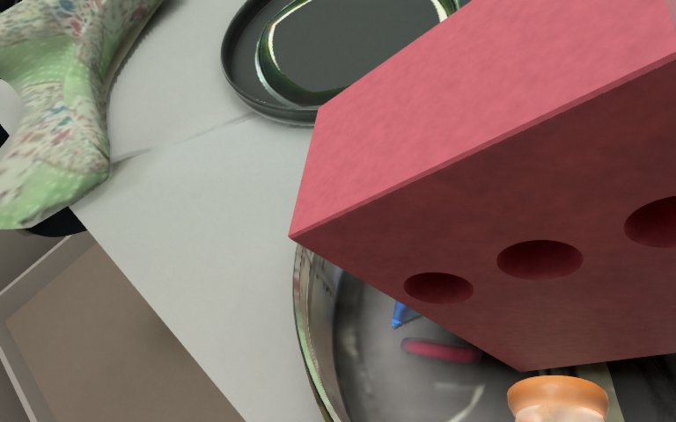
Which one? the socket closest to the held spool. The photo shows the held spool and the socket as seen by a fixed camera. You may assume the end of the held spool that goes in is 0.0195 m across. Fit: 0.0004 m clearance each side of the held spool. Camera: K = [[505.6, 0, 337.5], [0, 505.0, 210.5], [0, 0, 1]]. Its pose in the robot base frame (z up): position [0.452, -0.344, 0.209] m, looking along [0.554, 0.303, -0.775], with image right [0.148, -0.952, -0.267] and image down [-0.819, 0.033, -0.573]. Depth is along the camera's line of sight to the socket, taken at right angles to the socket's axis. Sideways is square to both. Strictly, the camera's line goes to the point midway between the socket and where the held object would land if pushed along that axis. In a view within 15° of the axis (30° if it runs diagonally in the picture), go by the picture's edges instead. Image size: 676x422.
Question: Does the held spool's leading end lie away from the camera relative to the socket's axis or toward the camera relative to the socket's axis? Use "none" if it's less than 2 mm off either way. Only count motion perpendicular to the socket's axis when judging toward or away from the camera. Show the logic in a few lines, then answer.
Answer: Leading end at (555, 393), socket at (538, 261)
Gap along the axis ≈ 32.9 mm
Pushed straight in, it lands at (543, 258)
Its miss has a component of 2.9 px toward the camera
Scale that way ≈ 1.99 px/mm
Offset = 2.9 / 1.99 = 1.5 mm
Final answer: none
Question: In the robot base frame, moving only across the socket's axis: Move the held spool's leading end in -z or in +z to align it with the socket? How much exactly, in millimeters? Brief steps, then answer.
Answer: Move right ≈ -1.2 mm, along [0.00, -1.00, 0.08]
Move away from the camera ≈ 1.5 mm, along [0.00, -0.08, -1.00]
z: -1.2 × 0.08 + 1.5 × -1.0 = -1.6 mm
Final answer: -z, 1.6 mm
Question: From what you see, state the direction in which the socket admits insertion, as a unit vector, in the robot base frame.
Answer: [1.00, 0.00, 0.00]
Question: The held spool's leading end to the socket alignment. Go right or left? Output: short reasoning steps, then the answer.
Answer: Leading end at (555, 393), socket at (538, 261)
Gap along the axis ≈ 32.9 mm
Pushed straight in, it lands at (543, 258)
Its miss has a component of 5.1 px right
Scale that way ≈ 4.31 px/mm
Offset = 5.1 / 4.31 = 1.2 mm
Final answer: Left
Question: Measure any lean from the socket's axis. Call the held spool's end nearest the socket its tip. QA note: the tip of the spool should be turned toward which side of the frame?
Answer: Right
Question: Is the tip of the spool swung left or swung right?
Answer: It's swung left.
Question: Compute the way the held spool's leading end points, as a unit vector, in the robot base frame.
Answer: [0.99, 0.02, -0.10]
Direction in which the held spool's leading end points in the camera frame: [0.15, -0.76, 0.64]
